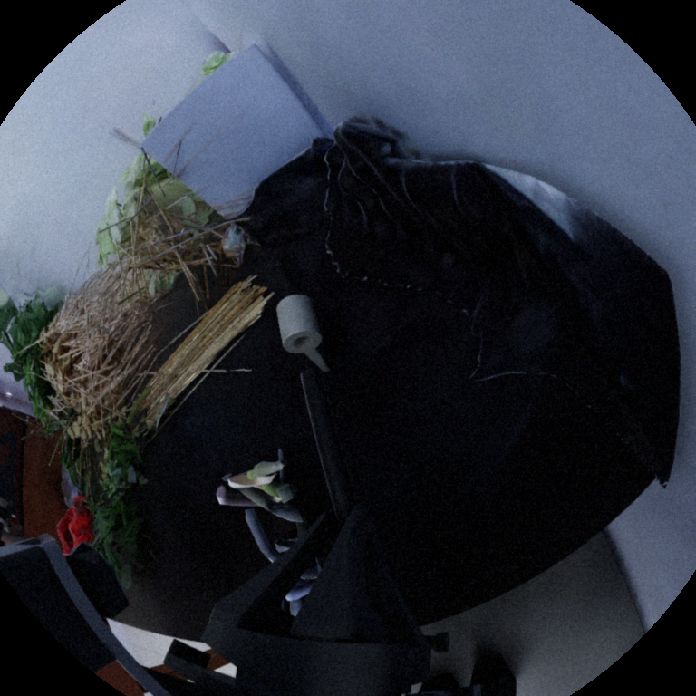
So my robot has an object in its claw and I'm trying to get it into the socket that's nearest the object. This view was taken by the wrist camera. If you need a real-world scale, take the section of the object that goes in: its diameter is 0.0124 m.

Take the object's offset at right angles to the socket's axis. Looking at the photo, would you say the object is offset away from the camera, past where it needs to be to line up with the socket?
No
